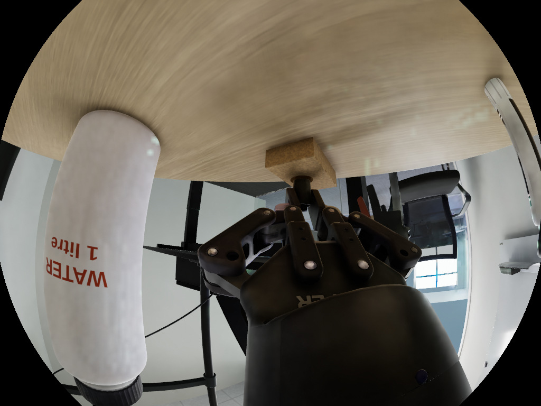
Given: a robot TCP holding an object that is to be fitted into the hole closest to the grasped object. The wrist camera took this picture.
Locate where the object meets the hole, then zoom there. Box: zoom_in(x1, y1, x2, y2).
zoom_in(250, 150, 350, 250)
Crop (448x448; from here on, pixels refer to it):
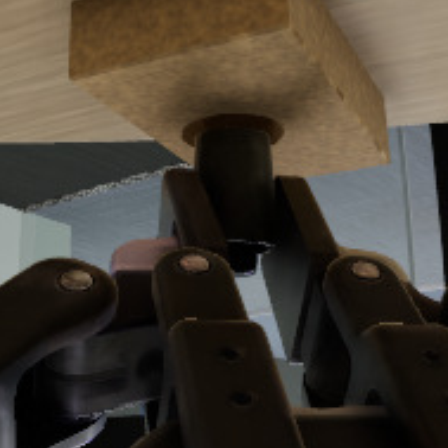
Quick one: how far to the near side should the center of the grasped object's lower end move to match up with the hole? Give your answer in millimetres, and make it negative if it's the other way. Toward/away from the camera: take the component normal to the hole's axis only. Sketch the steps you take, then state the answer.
Leading end at (233, 137), hole at (232, 134)
Gap along the axis ≈ 5.1 mm
Pushed straight in, it lands at (232, 115)
Its miss has a component of 18.9 px to the near side
Scale that way ≈ 1.83 px/mm
Offset = 18.9 / 1.83 = 10.3 mm
Final answer: -10.3
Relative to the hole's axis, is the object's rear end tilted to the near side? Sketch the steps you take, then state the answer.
If it were straight, the object would be seen about 68° from end-on
It's seen about 73° from end-on
Its rear end leans 73 - 68 = 5° to the far side, so its leading end points to the near side
Final answer: no
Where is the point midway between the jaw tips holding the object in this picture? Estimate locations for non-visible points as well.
(230, 216)
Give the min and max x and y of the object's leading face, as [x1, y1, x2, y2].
[195, 126, 270, 148]
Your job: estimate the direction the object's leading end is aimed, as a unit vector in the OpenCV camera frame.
[0.04, -0.98, 0.18]
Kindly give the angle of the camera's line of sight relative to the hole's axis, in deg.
67 deg
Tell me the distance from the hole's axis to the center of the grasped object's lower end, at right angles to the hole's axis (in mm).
10.3 mm
